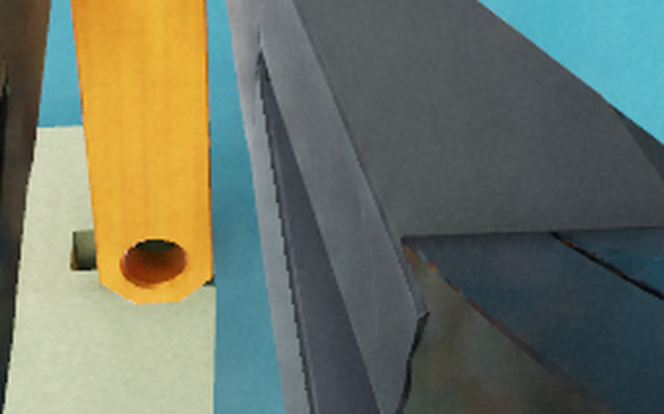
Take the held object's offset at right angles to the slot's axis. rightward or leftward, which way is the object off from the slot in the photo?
rightward
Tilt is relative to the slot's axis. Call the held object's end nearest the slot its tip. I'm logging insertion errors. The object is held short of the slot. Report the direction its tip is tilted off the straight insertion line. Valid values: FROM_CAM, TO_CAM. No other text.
TO_CAM
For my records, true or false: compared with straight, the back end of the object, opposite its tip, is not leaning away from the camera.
False
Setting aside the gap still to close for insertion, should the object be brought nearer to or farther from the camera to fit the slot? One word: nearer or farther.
farther
